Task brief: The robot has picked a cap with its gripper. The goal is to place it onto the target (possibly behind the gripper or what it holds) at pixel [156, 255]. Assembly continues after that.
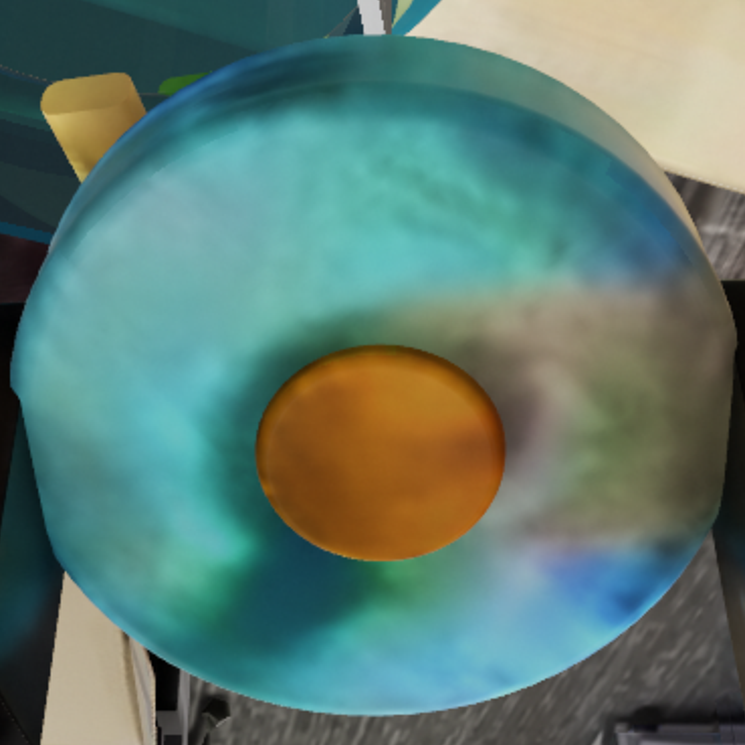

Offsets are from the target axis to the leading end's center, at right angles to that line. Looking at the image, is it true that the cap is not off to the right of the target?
No
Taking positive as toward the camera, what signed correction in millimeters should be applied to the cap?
-4.7 mm
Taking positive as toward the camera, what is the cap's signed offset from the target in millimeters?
+4.7 mm
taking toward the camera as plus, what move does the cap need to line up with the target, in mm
-4.7 mm
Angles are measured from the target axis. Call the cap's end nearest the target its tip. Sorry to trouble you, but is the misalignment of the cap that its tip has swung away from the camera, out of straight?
Yes
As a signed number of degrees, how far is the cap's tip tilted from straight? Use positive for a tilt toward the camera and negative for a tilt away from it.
-26°
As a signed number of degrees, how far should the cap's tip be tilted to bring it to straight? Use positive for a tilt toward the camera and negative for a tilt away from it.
+26°
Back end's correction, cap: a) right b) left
a
